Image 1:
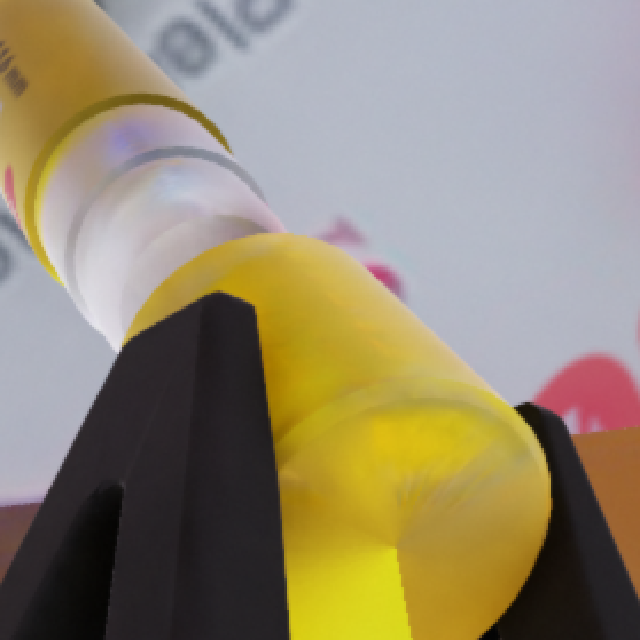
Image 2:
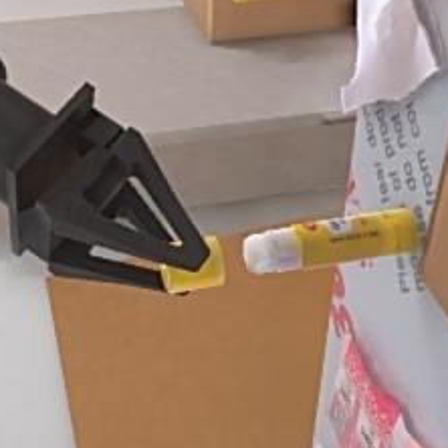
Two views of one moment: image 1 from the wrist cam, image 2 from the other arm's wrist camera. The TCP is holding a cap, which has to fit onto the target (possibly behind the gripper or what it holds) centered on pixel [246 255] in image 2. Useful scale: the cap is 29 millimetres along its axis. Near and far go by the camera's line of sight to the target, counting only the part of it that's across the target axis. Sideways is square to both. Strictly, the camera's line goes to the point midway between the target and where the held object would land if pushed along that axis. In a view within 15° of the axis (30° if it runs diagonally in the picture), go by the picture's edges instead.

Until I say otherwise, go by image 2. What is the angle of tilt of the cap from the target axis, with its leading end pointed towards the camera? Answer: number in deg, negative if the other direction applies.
-0.1

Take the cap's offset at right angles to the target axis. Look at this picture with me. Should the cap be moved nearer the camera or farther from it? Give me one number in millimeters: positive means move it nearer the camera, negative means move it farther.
-2.1 mm

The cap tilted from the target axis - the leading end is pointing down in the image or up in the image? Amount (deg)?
Up, 0.6 deg

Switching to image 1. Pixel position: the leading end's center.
(258, 372)

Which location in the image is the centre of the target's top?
(214, 307)

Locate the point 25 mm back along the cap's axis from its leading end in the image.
(373, 518)

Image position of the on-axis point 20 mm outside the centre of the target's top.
(286, 402)

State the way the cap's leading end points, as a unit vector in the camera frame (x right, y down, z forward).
[-0.31, -0.39, 0.87]

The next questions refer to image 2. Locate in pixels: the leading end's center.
(217, 260)

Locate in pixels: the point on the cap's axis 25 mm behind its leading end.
(172, 268)

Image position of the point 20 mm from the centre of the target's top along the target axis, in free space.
(210, 261)

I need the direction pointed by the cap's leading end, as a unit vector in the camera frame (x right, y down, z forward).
[0.97, -0.12, 0.23]

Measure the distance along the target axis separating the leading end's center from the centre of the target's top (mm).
16.8 mm

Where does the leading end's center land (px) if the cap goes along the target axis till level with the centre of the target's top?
(247, 255)

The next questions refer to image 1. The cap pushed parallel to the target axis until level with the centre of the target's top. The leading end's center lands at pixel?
(199, 295)

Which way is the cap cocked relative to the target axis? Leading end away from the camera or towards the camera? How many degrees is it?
Away, 0.2 deg

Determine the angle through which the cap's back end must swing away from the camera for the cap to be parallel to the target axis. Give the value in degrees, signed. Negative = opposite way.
+0.2
